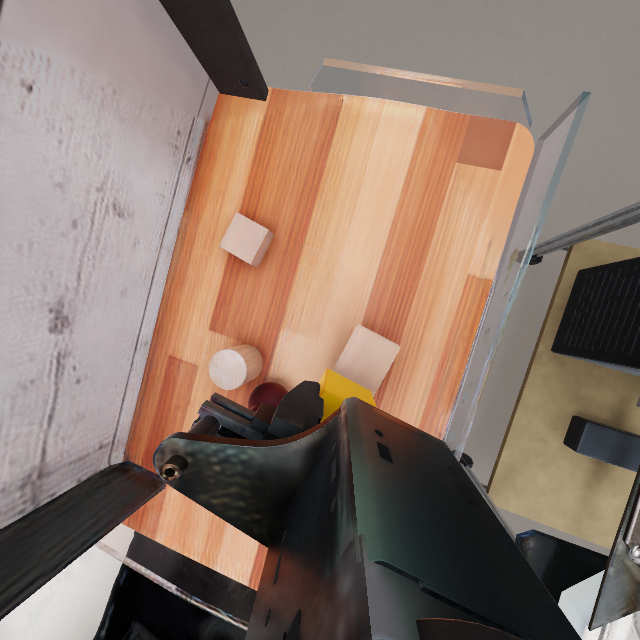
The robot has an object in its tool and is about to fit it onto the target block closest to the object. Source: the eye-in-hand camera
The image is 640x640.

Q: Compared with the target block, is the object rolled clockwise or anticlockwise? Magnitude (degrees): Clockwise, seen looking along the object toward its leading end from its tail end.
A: 1° clockwise
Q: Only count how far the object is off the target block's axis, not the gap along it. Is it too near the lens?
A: No
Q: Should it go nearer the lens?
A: Yes
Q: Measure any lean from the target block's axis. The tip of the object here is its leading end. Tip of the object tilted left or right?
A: Left
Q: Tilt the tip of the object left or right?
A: Right
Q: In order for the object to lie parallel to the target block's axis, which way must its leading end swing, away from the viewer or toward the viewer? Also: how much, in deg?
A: 5° away
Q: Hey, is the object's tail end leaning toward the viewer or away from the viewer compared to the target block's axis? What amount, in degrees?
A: 5° away
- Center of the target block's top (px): (354, 380)
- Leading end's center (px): (336, 401)
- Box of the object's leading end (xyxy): [302, 367, 371, 434]
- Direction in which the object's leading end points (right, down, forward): [0.06, -0.14, 0.99]
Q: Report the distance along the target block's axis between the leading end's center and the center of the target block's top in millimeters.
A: Unclear from nearly end-on: probably 8 to 26 mm. A look from the side would settle it.
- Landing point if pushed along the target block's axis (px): (339, 393)
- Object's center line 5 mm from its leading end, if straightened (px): (335, 404)
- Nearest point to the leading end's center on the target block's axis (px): (353, 387)
